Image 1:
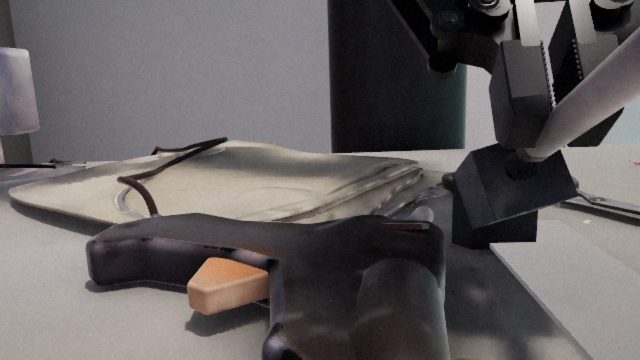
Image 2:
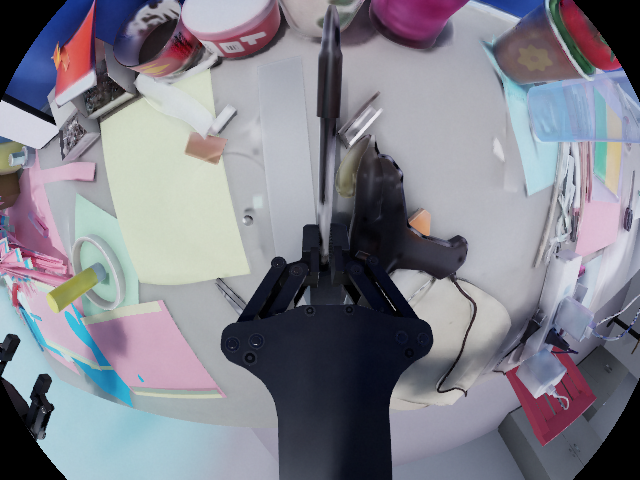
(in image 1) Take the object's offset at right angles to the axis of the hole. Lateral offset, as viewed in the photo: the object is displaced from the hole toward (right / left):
Right
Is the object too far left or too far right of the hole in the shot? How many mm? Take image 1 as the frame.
Right, 0.8 mm
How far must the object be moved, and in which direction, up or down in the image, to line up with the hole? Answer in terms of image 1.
2.9 mm down
